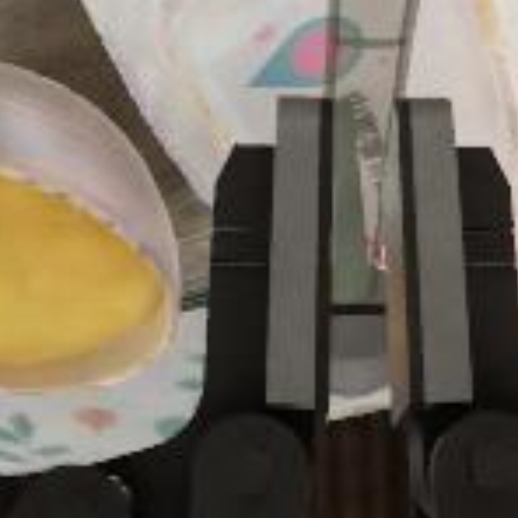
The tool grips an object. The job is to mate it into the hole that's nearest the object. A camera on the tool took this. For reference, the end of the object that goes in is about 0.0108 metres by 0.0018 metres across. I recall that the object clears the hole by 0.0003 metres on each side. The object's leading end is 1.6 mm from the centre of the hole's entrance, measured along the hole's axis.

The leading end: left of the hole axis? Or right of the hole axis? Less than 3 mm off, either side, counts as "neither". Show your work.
Leading end at (342, 301), hole at (354, 309)
Gap along the axis ≈ 1.6 mm
Pushed straight in, it lands at (342, 306)
Its miss has a component of 12.1 px left
Scale that way ≈ 5.68 px/mm
Offset = 12.1 / 5.68 = 2.1 mm
Final answer: neither
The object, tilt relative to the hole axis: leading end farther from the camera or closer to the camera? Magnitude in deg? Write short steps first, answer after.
Leading end at (342, 301)
50 mm back along its center line: (358, 148)
If it were straight, that would be at (361, 109)
The difference has a component of 36.8 px closer to the camera
At about 5.68 px/mm, that's 36.8 / 5.68 = 6.5 mm
Its rear end leans asin(6.5 / 50) = 7° that way, so its leading end points farther from the camera
Final answer: farther, 7 deg
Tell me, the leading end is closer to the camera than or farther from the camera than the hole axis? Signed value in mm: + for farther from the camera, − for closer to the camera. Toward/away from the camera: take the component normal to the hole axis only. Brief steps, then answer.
Leading end at (342, 301), hole at (354, 309)
Gap along the axis ≈ 1.6 mm
Pushed straight in, it lands at (342, 306)
Its miss has a component of 1.4 px farther from the camera
Scale that way ≈ 4.85 px/mm
Offset = 1.4 / 4.85 = 0.3 mm
Final answer: +0.3
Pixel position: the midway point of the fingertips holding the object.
(360, 178)
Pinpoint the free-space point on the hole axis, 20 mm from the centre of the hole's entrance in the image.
(361, 245)
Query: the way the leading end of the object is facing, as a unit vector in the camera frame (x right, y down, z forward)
[-0.07, 0.58, 0.81]
